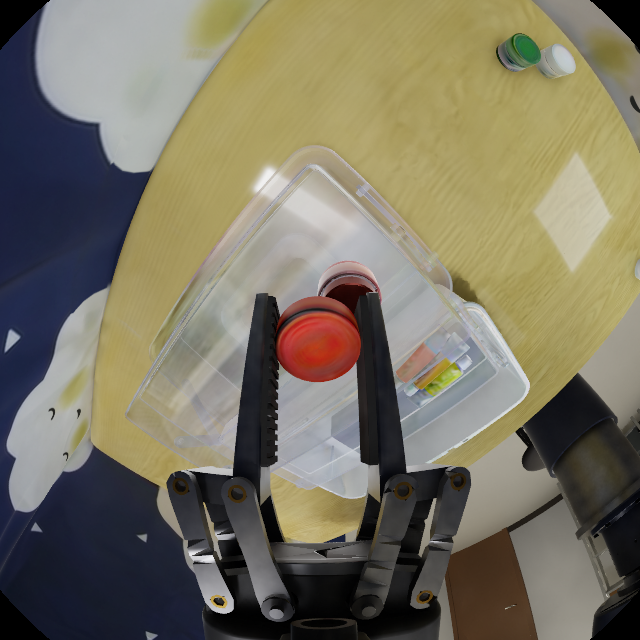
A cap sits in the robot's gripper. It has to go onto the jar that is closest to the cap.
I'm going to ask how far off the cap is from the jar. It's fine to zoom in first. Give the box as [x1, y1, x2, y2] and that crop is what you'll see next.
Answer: [220, 230, 430, 440]
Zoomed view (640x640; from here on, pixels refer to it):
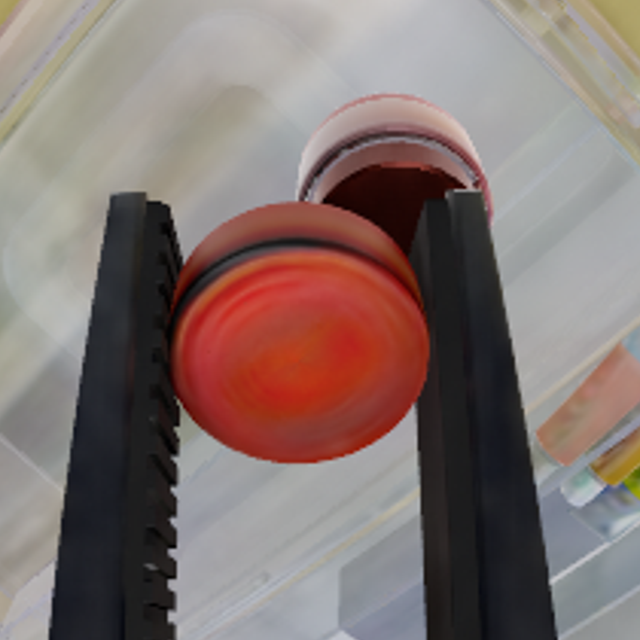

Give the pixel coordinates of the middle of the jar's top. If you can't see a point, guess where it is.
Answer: x=398, y=246

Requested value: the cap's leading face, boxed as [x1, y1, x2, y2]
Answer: [173, 201, 420, 415]

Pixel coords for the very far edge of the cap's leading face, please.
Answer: x=302, y=416

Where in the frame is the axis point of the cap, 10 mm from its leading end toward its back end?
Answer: x=297, y=355

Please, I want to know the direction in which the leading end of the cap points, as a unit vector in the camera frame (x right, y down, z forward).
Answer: [-0.02, -0.45, 0.89]

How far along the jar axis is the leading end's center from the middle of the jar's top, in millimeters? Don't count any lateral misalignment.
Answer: 18.5 mm

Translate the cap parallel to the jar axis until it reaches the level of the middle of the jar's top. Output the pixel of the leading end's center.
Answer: x=302, y=256

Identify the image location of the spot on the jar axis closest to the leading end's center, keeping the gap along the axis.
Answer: x=406, y=305

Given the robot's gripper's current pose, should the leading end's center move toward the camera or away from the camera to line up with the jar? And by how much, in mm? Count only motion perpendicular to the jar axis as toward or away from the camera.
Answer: 1.2 mm toward

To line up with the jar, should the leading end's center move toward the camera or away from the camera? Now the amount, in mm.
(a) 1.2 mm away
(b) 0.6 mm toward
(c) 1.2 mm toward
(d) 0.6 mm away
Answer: c

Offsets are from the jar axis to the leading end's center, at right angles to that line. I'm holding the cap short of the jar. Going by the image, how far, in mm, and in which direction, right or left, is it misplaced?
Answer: 14.8 mm, left

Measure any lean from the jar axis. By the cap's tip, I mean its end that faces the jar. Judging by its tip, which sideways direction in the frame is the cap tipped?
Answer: Left

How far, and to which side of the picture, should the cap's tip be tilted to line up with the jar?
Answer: 3° to the right
